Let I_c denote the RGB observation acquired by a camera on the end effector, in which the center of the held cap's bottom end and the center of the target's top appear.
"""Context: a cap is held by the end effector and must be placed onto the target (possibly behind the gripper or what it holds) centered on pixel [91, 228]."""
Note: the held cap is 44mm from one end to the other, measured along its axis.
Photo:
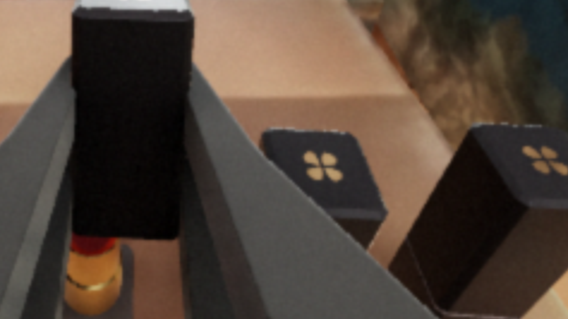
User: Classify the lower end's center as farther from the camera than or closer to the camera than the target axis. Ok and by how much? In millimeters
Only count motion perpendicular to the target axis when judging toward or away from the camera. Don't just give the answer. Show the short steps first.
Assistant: Lower end at x=125, y=201, target at x=91, y=228
Gap along the axis ≈ 14.1 mm
Pushed straight on, it lands at x=122, y=239
Its miss has a component of 9.8 px closer to the camera
Scale that way ≈ 4.37 px/mm
Offset = 9.8 / 4.37 = 2.2 mm
So: closer, 2.2 mm
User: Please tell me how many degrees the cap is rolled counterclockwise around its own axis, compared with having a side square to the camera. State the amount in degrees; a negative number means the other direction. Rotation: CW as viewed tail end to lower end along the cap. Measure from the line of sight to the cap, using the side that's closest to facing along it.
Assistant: 1
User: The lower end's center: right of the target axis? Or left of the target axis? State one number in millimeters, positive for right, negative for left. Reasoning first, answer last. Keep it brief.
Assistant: Lower end at x=125, y=201, target at x=91, y=228
Gap along the axis ≈ 14.1 mm
Pushed straight on, it lands at x=122, y=239
Its miss has a component of 31.9 px right
Scale that way ≈ 4.56 px/mm
Offset = 31.9 / 4.56 = 7.0 mm
So: 7.0
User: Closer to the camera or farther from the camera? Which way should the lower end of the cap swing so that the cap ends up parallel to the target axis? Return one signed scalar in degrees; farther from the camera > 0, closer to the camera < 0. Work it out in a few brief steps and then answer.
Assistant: Lower end at x=125, y=201
30 mm back along its center line: x=130, y=64
If it were straight, that would be at x=131, y=96
The difference has a component of 38.7 px farther from the camera
At about 3.98 px/mm, that's 38.7 / 3.98 = 9.7 mm
Its tail end leans asin(9.7 / 30) = 19° that way, so its lower end points closer to the camera
So: 19
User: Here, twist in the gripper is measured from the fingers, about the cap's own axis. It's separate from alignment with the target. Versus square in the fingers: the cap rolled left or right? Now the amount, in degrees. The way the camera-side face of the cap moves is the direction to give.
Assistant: 0°
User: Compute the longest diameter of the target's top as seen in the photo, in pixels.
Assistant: 60 px
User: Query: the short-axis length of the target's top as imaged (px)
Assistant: 55 px
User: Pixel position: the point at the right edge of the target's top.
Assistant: x=121, y=229
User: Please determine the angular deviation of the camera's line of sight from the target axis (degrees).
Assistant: 31°
